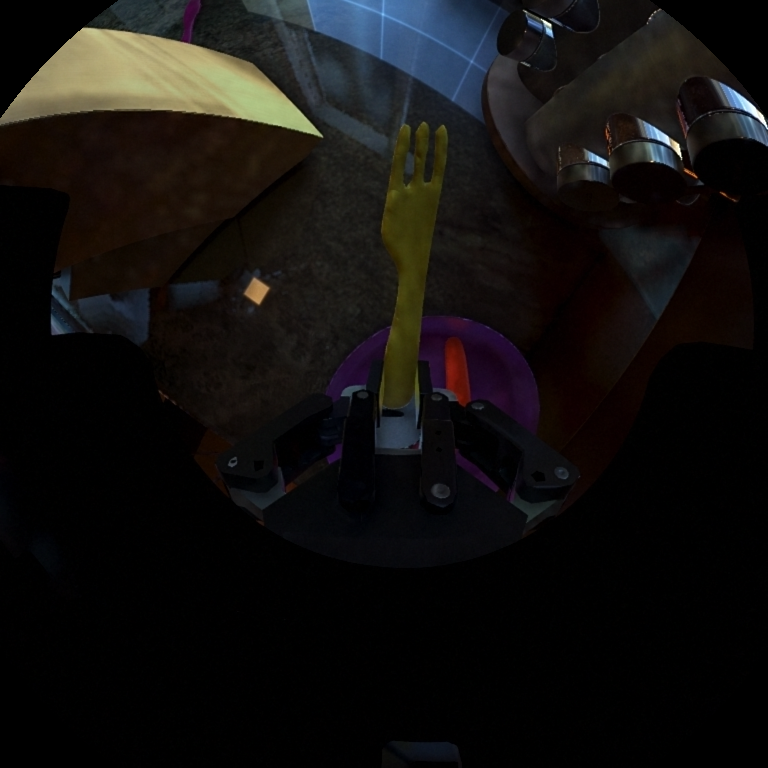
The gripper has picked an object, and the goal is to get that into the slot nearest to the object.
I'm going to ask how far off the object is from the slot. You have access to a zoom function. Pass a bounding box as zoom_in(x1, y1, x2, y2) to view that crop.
zoom_in(350, 320, 480, 450)
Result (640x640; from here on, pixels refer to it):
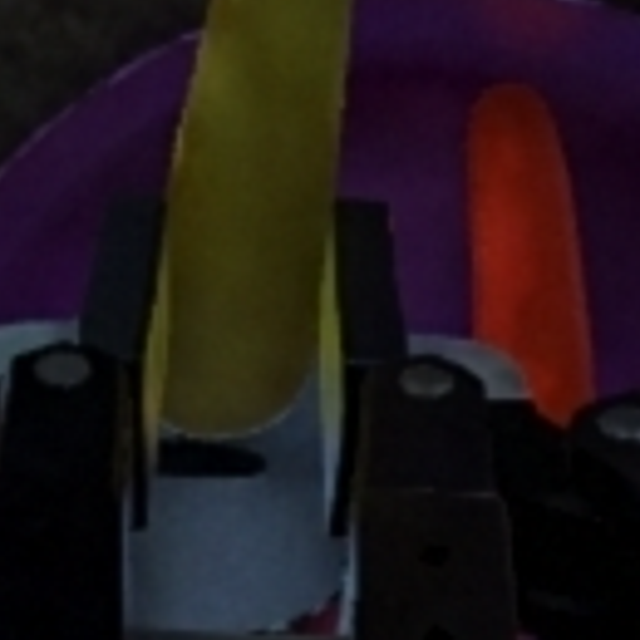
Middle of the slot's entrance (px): [180, 458]
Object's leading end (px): [216, 434]
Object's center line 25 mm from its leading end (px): [230, 298]
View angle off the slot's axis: 40 degrees
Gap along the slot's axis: 5.9 mm
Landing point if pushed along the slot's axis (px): [208, 462]

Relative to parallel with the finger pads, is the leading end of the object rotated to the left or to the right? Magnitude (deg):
3 degrees left

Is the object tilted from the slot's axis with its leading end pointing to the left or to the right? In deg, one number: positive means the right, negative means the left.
6

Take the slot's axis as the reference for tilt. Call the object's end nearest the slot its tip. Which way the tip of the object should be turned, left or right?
It should be turned to the left.
